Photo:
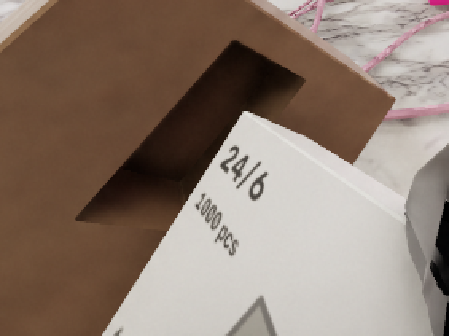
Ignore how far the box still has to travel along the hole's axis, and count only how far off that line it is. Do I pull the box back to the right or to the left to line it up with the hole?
right

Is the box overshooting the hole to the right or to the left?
left

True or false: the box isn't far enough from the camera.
False

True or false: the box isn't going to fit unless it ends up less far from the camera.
True

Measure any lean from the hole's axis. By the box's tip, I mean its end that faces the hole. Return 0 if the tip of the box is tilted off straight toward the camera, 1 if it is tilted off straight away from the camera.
1

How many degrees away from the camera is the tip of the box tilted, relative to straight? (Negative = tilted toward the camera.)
10°

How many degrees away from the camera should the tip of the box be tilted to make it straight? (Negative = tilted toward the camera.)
-10°

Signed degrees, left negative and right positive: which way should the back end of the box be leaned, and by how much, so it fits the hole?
-12°

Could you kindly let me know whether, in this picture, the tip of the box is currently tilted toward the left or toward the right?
The tip is tilted toward the left.

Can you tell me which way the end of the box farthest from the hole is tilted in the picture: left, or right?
Right
